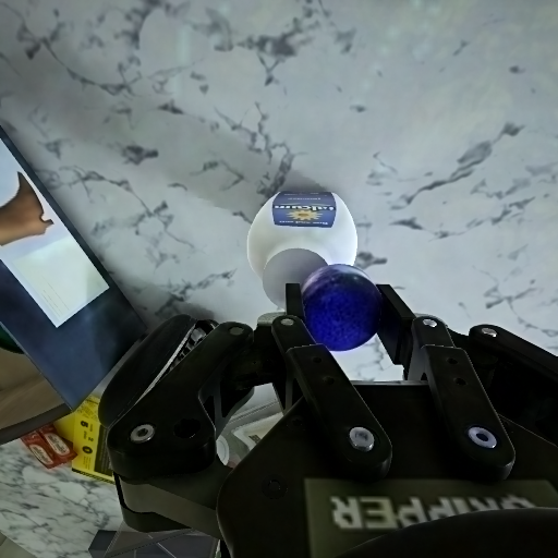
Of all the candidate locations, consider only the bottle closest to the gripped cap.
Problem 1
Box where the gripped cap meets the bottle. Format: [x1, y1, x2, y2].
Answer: [170, 170, 410, 410]
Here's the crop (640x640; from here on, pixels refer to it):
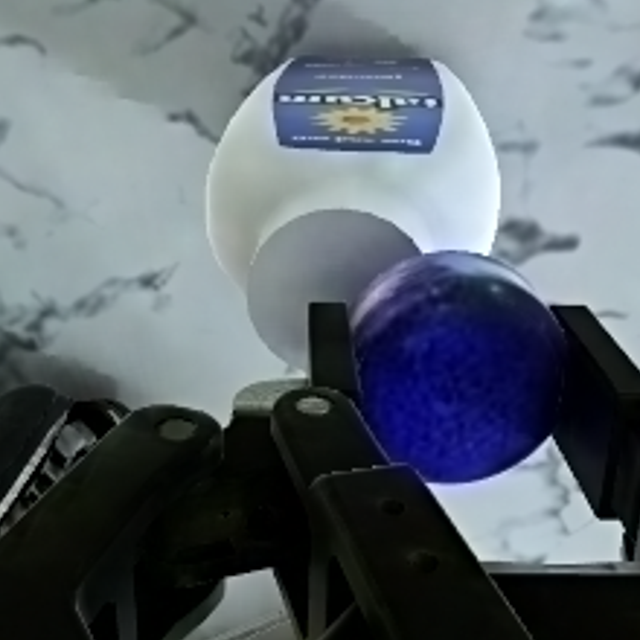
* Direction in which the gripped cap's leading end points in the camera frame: [-0.02, -0.36, 0.93]
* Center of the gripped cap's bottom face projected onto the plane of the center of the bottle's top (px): (441,331)
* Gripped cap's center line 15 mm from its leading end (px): (458,388)
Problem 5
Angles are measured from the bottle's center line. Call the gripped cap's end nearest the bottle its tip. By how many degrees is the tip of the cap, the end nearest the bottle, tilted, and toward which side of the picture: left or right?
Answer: 7.0° to the left
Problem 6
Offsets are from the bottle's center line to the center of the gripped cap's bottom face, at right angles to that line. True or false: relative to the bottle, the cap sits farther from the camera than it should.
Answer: True
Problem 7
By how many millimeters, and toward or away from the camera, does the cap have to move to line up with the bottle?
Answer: 7.0 mm toward the camera.
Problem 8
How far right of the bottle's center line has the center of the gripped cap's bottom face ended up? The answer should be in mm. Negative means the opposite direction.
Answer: 19.7
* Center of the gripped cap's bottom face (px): (443,351)
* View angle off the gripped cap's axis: 27.0 degrees
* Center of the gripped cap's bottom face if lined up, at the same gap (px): (336,315)
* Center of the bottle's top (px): (338,297)
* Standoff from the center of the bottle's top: 7.9 mm
